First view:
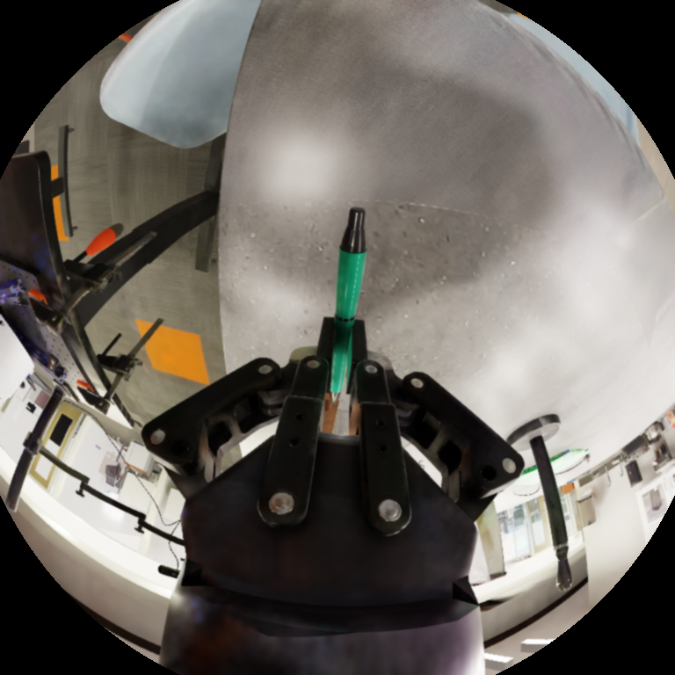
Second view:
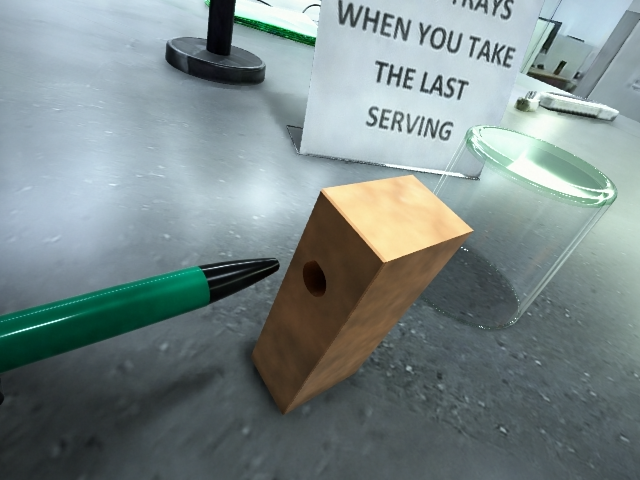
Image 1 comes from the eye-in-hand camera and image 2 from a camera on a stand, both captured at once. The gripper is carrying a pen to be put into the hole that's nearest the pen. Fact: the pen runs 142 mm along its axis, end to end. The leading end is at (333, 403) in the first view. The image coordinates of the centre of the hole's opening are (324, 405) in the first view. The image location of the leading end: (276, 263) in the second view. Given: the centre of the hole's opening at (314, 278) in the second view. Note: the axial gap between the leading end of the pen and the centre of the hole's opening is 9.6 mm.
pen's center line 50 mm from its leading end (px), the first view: (339, 361)
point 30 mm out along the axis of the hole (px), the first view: (327, 383)
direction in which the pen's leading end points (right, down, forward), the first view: [-0.08, 0.71, 0.70]
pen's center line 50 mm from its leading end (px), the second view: (61, 326)
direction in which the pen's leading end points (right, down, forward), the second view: [0.74, -0.20, 0.64]
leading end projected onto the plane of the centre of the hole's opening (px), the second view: (303, 256)
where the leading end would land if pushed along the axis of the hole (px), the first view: (332, 409)
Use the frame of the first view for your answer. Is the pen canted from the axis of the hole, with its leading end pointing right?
yes
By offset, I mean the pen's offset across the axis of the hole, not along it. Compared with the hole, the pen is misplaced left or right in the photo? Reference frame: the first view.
Right
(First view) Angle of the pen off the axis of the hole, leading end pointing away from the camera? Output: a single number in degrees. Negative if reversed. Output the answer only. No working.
2
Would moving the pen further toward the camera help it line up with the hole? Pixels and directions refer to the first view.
No
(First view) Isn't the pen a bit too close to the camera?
Yes
